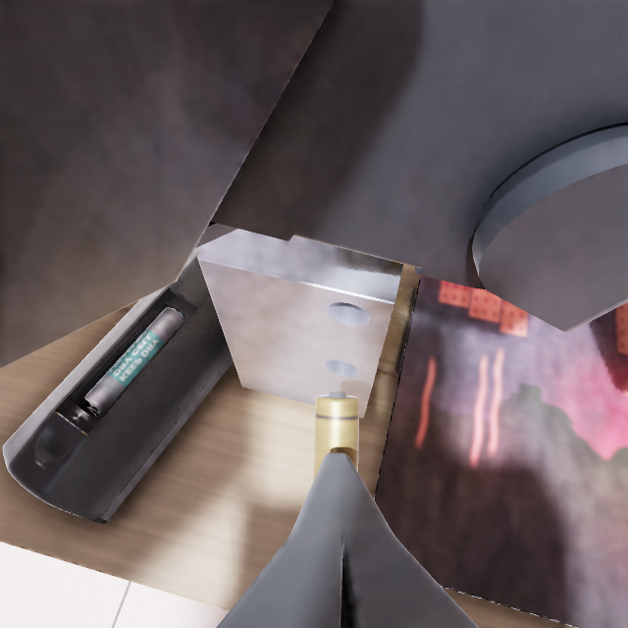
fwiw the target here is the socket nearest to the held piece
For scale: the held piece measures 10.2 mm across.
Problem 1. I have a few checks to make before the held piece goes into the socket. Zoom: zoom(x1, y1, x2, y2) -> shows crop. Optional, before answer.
zoom(240, 250, 450, 460)
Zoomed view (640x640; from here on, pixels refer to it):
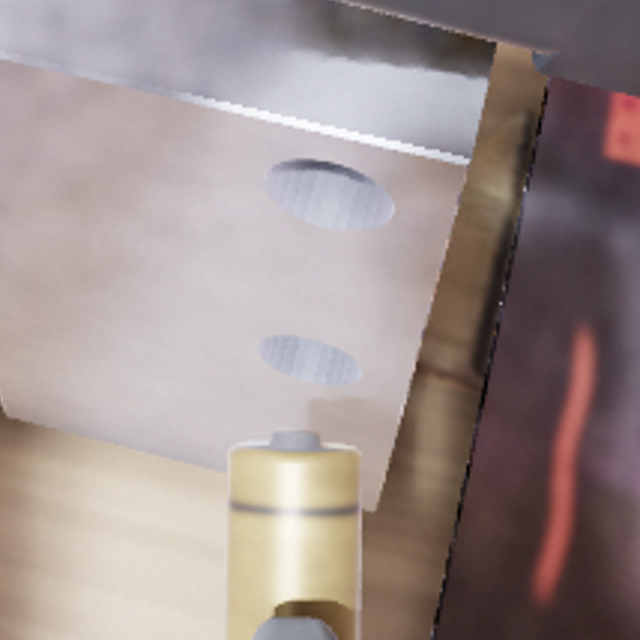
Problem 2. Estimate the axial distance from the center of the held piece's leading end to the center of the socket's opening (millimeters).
20 mm
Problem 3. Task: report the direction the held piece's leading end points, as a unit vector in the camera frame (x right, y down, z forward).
[0.03, -1.00, 0.07]
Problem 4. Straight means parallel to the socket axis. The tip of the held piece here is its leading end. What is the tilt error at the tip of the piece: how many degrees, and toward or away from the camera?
25° toward the camera
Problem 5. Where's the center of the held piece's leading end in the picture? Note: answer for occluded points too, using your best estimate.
[295, 431]
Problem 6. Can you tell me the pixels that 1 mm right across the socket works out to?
12.2
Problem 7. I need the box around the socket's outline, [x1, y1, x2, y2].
[263, 159, 394, 231]
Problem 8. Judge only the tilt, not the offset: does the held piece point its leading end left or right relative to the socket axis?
Left
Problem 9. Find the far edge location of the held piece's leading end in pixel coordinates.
[289, 426]
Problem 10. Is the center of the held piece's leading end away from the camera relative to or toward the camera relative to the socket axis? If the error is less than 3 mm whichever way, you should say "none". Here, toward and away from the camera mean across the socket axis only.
none
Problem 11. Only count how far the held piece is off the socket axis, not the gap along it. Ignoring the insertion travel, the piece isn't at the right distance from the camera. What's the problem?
It's too far from the camera.
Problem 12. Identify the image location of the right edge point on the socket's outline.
[393, 213]
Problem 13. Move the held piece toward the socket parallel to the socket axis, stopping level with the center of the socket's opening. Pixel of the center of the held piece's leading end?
[354, 209]
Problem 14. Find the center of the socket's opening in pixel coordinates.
[328, 196]
